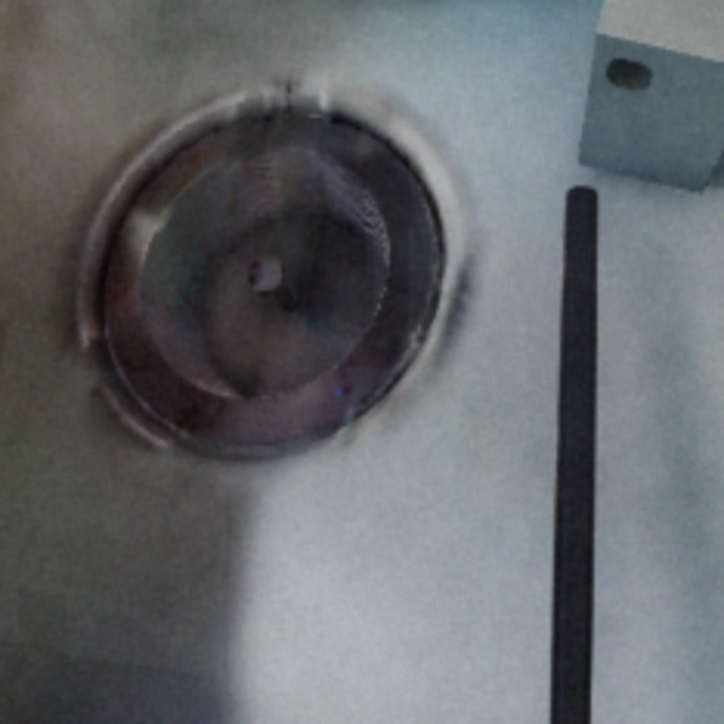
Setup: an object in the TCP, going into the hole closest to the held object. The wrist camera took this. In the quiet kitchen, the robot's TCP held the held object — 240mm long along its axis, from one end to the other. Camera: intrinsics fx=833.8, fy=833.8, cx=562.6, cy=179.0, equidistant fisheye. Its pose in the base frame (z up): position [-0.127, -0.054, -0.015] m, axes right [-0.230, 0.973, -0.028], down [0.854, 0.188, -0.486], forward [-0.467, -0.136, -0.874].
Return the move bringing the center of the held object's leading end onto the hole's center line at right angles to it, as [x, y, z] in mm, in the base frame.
[0.0, 5.0, 9.5]
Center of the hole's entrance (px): (628, 75)
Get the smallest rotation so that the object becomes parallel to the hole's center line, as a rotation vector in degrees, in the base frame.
[0, 8, -12]
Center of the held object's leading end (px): (581, 194)
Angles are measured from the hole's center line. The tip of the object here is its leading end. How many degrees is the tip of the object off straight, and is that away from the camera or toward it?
9°, away from the camera
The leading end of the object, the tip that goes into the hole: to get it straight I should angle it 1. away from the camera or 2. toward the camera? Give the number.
2
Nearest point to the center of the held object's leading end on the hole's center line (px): (604, 177)
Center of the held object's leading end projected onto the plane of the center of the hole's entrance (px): (606, 95)
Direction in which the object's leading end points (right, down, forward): [0.02, -0.80, 0.60]
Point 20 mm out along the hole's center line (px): (611, 148)
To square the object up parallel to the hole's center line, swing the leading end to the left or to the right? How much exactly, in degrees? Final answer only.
Right, 11°
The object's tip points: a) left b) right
a
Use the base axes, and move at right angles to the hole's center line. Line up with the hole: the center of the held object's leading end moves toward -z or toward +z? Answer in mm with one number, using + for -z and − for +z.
-9
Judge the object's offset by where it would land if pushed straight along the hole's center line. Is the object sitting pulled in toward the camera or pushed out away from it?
Pushed out away from the camera, 10 mm.
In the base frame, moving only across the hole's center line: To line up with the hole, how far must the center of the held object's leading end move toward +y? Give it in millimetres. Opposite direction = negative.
5
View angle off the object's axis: 54°
